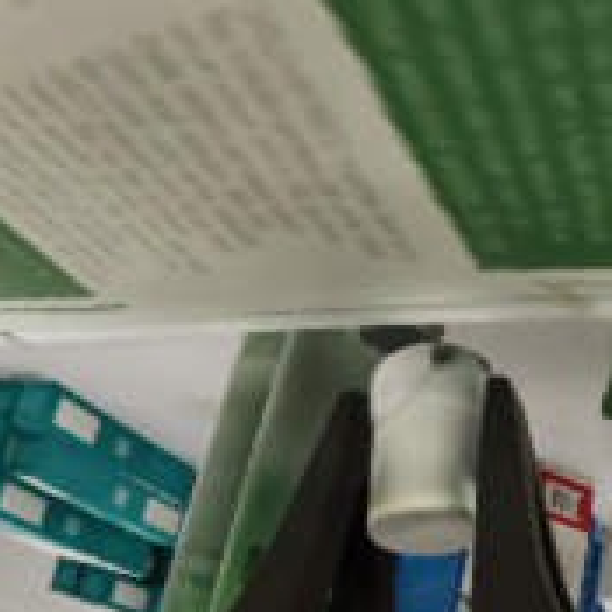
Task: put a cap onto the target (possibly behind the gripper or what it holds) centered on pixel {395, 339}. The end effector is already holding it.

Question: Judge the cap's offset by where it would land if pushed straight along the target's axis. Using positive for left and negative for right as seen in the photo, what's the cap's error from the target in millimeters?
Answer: -8 mm

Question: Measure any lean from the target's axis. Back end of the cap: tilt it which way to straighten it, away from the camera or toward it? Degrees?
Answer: Away from the camera, 13°

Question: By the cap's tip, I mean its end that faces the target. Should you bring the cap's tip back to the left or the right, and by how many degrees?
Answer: The right, 6°
